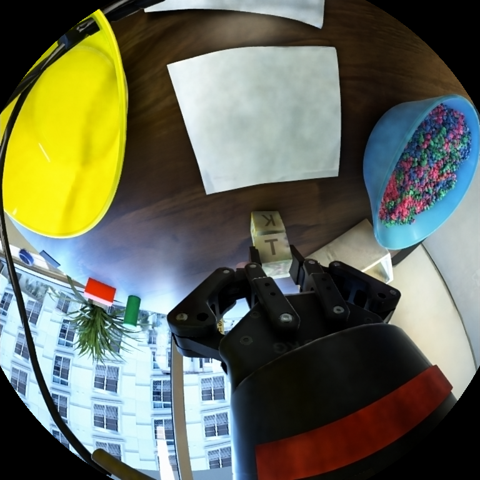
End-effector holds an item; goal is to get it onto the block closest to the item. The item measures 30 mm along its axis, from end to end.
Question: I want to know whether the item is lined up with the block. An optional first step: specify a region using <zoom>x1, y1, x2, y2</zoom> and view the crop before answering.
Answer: <zoom>220, 210, 320, 310</zoom>
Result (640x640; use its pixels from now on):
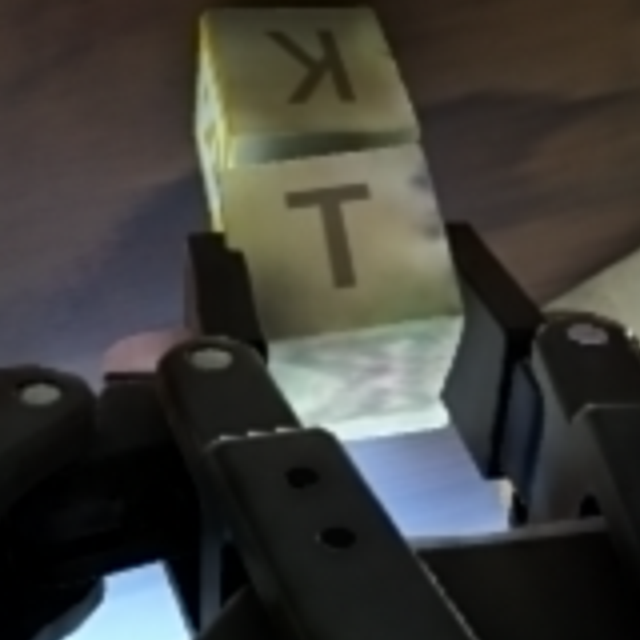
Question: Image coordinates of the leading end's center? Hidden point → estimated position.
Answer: x=321, y=219
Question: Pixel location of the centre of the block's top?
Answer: x=317, y=197
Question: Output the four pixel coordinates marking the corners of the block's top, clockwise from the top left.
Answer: x=231, y=136, x=424, y=126, x=390, y=250, x=218, y=262
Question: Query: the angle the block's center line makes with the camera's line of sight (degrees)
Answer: 50°
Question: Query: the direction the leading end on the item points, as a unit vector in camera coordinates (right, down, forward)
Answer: [-0.04, -0.75, 0.66]
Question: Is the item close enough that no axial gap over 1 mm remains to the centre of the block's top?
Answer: no
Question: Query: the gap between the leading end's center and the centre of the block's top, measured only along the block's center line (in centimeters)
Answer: 0.58 cm
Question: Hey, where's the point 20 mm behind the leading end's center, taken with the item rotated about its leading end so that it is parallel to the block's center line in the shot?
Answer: x=347, y=326
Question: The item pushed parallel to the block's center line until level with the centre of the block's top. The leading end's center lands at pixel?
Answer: x=314, y=191
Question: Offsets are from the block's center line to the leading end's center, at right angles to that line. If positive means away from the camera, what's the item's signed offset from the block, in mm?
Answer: -1.6 mm
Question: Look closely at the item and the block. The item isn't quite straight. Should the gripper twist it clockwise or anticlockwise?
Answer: clockwise
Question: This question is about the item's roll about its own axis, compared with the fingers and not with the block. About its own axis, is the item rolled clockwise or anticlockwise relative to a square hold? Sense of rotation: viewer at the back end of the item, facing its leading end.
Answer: anticlockwise
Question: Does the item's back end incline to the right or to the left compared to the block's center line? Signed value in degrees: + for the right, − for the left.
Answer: -3
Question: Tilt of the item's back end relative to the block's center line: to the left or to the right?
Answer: left
